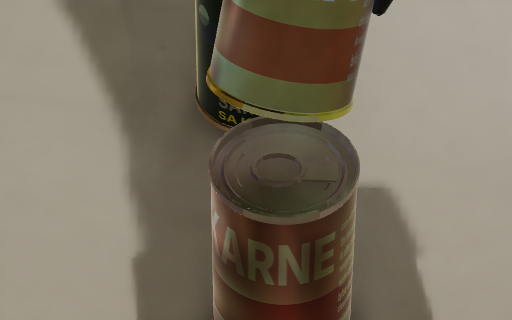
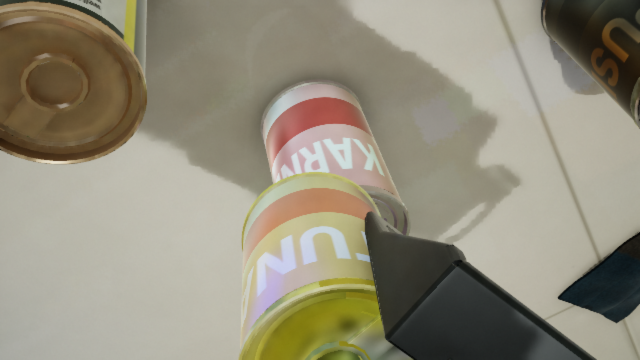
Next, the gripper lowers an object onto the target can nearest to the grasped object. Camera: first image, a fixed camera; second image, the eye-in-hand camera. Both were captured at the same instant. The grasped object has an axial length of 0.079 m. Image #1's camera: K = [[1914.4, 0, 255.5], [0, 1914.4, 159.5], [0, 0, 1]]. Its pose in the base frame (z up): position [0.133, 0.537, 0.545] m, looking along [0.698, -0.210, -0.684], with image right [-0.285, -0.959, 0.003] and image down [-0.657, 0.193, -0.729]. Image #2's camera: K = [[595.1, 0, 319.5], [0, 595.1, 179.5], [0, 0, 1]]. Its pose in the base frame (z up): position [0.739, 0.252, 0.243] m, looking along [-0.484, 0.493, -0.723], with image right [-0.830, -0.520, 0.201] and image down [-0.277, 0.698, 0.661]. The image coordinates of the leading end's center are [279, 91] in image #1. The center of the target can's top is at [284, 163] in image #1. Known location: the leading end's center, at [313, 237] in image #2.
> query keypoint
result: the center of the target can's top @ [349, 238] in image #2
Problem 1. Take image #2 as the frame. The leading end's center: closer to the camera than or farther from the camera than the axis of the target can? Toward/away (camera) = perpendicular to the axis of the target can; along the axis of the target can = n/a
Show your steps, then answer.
Image #2: leading end at [313, 237], target can at [349, 238]
Image #1: leading end at [279, 91], target can at [284, 163]
Let g be the gap along the axis, d the offset away from image #2's camera, and s the offset to the right in image #2
s ≈ -13.7 mm
In image #2 it looks -4.6 mm out along the axis: 0.76 g + 0.64 d + 0.02 s = -4.6
In image #1 it looks 25.7 mm out along the axis: 0.73 g - 0.6 d - 0.33 s = 25.7
Solving: g = 11.9 mm, d = -20.9 mm
Answer: Closer
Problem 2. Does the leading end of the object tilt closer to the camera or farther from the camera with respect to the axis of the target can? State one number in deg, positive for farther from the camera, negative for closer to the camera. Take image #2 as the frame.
21
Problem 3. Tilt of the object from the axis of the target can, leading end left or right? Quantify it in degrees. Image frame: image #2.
1° right
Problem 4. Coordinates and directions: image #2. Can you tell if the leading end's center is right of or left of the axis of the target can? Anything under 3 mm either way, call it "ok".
Left
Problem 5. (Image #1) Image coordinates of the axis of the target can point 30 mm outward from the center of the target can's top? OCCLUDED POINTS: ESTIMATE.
[285, 99]
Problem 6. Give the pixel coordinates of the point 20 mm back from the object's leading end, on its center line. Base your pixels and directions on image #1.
[289, 40]
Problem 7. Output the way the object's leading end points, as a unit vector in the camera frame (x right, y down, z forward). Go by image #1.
[-0.17, 0.90, 0.40]
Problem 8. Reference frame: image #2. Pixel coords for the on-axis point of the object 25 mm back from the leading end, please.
[319, 271]
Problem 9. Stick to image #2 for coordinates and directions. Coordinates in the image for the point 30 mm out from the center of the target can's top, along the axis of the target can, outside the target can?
[367, 296]
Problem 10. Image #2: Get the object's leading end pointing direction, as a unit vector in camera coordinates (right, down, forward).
[-0.10, -0.37, 0.92]
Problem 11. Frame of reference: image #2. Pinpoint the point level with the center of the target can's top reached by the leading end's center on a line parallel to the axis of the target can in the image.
[307, 215]
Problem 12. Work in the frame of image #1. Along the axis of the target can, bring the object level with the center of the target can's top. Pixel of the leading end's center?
[279, 116]
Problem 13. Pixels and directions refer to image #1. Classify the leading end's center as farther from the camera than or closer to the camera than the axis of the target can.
Farther
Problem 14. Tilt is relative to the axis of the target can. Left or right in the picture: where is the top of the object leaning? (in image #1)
Right
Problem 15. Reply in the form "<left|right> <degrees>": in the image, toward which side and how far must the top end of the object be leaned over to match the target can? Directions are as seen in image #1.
left 9
